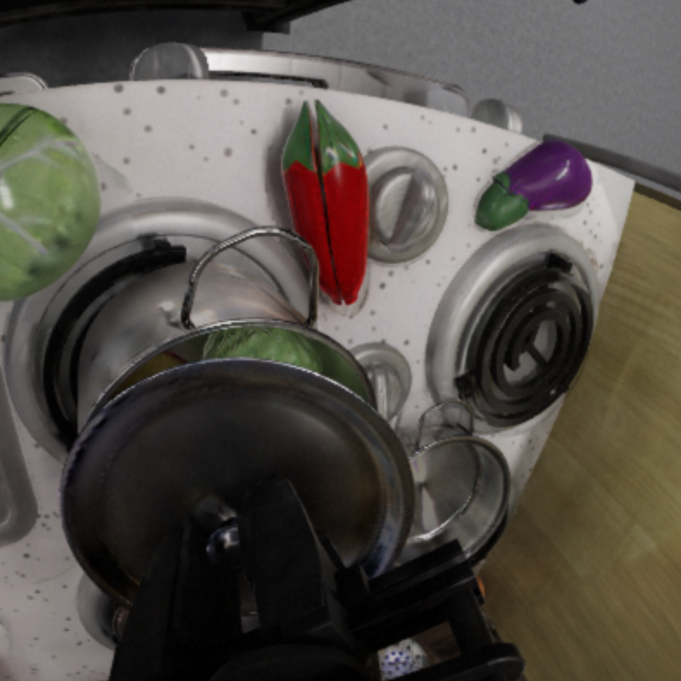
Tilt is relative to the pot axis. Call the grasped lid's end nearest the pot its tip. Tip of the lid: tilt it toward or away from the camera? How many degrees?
Toward, 11.1°
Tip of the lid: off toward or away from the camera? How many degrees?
Away, 11.1°
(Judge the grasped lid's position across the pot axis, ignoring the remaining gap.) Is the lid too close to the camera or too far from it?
Too far
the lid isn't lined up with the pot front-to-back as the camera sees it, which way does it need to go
forward, toward the camera
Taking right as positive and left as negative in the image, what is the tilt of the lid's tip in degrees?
12.8°
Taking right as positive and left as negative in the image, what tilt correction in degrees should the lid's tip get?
-12.8°
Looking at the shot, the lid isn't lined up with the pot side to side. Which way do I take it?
Right
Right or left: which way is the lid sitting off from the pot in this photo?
left
